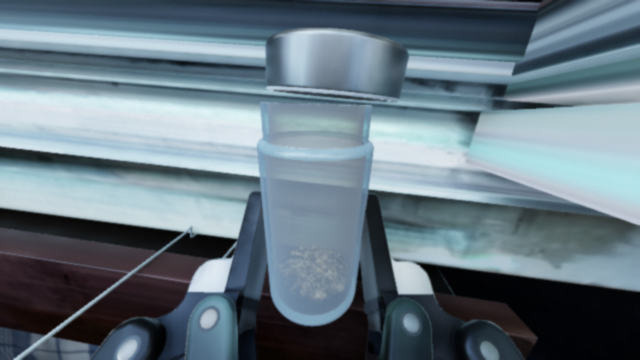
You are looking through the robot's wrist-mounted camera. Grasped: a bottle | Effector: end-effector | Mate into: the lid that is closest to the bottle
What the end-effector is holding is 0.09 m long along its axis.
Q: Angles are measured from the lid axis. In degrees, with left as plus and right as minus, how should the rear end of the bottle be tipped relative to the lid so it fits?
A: +3°
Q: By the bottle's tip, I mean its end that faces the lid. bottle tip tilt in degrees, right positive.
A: -3
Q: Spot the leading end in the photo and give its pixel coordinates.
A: (316, 103)
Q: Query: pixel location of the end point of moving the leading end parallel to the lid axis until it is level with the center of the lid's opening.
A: (317, 94)
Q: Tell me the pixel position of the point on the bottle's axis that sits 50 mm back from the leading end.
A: (314, 224)
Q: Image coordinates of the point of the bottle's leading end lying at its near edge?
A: (314, 103)
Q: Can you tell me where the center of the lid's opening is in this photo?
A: (332, 95)
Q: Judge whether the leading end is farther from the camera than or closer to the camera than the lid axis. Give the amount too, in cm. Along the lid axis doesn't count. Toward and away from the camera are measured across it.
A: Unclear from this view: somewhere between 1.90 cm closer and 1.10 cm farther. A closer look or another angle would help.
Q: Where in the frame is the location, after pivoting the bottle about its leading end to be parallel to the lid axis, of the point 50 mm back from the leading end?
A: (307, 223)
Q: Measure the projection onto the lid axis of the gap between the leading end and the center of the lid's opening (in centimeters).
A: 0.29 cm
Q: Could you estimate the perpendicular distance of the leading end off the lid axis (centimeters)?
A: 0.52 cm
